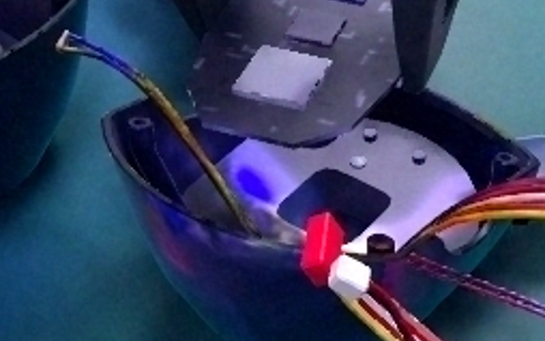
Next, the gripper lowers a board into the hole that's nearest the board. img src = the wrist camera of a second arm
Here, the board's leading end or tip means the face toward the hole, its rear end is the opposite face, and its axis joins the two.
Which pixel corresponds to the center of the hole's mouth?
(333, 205)
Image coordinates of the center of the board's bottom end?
(313, 133)
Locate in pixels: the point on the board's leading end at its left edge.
(284, 134)
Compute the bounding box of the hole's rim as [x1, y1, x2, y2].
[268, 163, 398, 251]
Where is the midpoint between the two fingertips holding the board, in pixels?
(319, 54)
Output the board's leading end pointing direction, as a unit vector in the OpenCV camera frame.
[0.00, 0.79, 0.61]
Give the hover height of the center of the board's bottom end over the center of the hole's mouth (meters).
0.0277 m
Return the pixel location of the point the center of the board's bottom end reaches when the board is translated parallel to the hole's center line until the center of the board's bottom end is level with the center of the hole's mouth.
(316, 230)
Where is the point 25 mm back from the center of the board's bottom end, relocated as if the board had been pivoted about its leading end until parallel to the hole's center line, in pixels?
(309, 36)
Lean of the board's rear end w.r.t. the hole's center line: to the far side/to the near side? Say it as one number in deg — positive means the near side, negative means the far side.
1
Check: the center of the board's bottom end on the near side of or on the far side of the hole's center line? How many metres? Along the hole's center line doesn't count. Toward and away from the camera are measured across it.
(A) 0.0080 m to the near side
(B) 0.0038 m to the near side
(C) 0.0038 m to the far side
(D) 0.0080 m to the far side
A
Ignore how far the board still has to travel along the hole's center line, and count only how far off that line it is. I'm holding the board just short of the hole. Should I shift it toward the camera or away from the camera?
I should shift it away from the camera.
